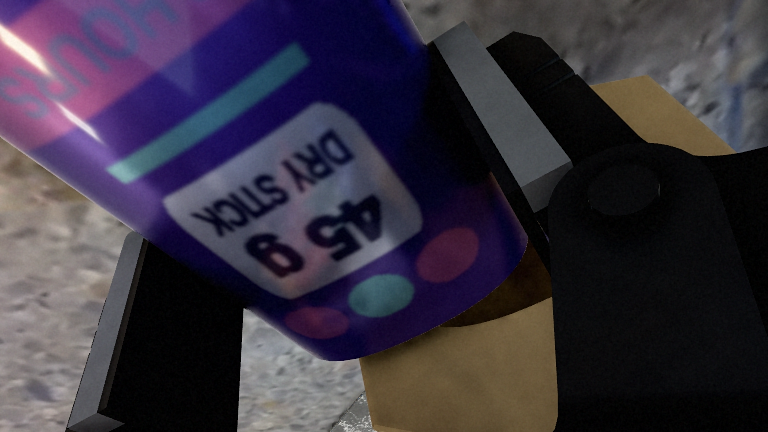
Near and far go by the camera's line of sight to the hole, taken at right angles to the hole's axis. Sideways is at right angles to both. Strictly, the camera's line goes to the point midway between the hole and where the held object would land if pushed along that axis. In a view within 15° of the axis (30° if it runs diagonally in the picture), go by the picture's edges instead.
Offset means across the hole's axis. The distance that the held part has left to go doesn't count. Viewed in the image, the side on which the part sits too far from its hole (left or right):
Left
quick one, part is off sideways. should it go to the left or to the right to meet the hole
to the right
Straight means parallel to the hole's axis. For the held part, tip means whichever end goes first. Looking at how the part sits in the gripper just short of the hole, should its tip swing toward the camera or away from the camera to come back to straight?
Its tip should swing 3° away from the camera.
